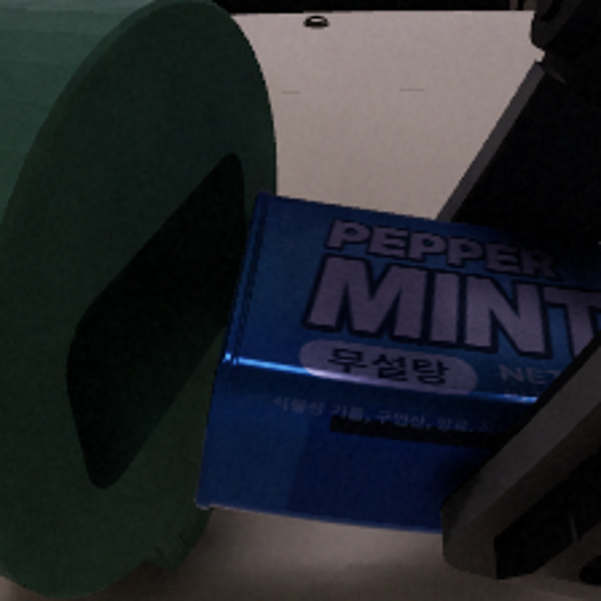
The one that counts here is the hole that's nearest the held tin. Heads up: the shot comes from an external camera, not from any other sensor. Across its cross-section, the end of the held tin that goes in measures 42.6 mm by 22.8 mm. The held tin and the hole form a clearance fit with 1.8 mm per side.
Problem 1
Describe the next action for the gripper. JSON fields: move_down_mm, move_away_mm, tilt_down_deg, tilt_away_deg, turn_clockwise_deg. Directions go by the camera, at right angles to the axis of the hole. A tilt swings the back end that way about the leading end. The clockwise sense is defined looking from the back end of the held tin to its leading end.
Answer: {"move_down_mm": -1.5, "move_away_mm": -1.8, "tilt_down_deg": 3, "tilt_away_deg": -16, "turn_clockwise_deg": -1}
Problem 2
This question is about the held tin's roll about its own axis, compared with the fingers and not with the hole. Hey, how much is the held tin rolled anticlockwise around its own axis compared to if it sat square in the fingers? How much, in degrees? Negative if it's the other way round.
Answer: -1
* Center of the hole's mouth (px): [176, 309]
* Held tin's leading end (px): [229, 334]
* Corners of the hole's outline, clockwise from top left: [242, 135], [247, 289], [96, 511], [56, 341]
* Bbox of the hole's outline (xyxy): [56, 135, 247, 511]
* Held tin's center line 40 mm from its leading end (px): [539, 378]
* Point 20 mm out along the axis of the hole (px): [333, 345]
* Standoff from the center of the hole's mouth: 7 mm
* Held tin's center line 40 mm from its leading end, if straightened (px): [558, 400]
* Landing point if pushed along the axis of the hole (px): [179, 322]
